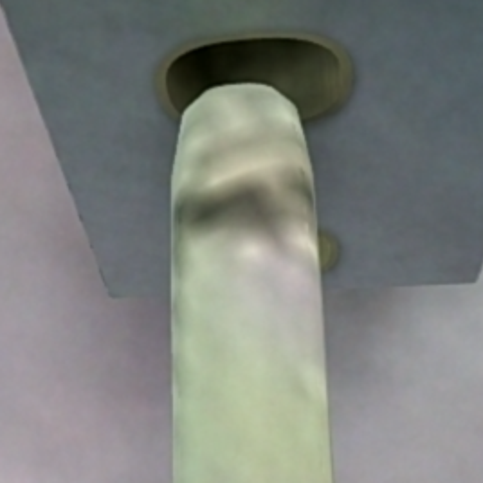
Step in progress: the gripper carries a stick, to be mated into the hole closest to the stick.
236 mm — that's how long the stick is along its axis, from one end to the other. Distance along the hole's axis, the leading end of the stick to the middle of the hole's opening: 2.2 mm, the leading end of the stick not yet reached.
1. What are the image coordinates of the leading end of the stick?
(239, 99)
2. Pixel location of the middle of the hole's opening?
(254, 84)
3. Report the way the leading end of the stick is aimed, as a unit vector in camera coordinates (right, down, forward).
[-0.04, -0.94, 0.33]
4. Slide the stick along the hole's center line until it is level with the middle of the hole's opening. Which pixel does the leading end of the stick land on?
(239, 83)
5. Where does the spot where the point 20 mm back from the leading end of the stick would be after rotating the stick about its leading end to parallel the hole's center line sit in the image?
(244, 263)
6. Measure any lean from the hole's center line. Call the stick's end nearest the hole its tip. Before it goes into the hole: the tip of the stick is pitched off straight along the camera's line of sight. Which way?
Toward the lens
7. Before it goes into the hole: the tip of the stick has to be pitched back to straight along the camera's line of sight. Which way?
Away from the lens
